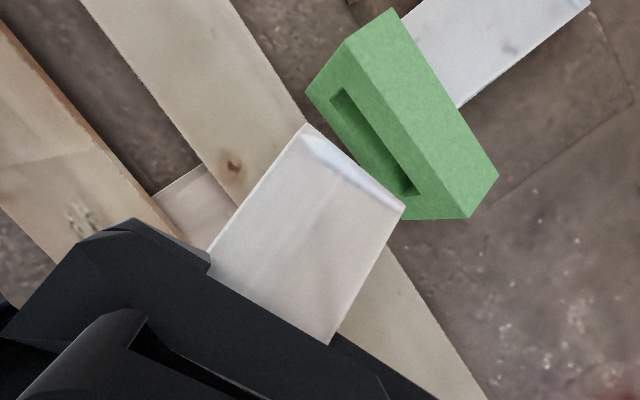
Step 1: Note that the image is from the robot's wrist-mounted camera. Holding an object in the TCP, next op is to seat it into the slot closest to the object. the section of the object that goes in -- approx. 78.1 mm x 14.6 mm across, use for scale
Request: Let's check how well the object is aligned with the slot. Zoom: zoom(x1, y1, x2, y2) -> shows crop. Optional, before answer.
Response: zoom(140, 20, 460, 340)
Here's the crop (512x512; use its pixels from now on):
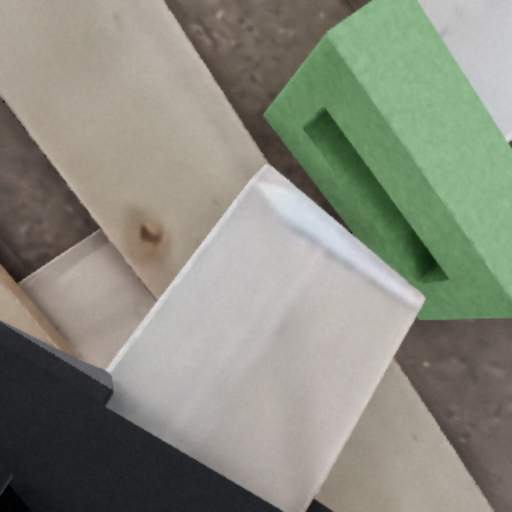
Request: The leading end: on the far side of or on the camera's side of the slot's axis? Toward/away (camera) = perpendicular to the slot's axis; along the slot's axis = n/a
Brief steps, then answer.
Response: Leading end at (344, 237), slot at (375, 203)
Gap along the axis ≈ 21.9 mm
Pushed straight in, it lands at (379, 202)
Its miss has a component of 3.3 px towards the camera
Scale that way ≈ 1.58 px/mm
Offset = 3.3 / 1.58 = 2.1 mm
=> Camera's side
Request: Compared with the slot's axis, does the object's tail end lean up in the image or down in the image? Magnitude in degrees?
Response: Down, 12 degrees
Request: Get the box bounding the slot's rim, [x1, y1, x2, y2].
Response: [301, 105, 450, 284]
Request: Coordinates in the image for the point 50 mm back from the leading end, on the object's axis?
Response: (272, 350)
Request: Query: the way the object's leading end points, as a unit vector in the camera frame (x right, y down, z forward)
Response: [0.53, -0.80, 0.29]
